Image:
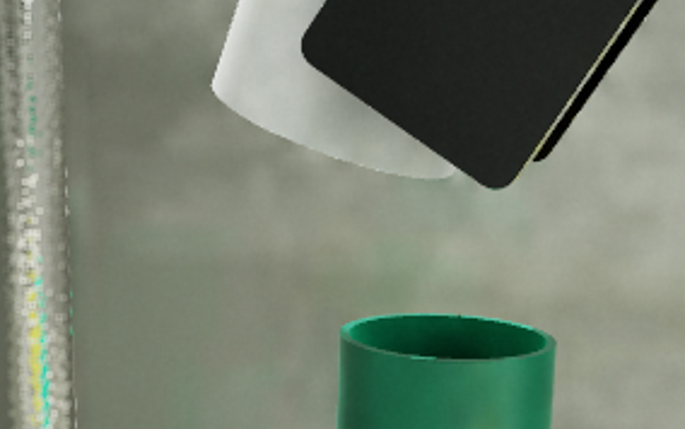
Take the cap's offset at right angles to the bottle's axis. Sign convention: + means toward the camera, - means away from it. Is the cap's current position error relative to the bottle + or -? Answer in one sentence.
The error is -.
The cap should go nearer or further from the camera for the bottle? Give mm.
Nearer, 8.9 mm.
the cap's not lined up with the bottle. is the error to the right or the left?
to the left
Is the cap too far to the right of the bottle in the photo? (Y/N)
N
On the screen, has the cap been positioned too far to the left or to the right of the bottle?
It has been positioned too far to the left.
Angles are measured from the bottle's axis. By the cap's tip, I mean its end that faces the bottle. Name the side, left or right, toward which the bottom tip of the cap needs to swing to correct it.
right
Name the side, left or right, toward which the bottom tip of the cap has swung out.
left
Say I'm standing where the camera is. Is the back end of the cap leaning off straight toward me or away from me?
Toward
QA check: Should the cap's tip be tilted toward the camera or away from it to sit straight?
The tip should be tilted 5° toward the camera.
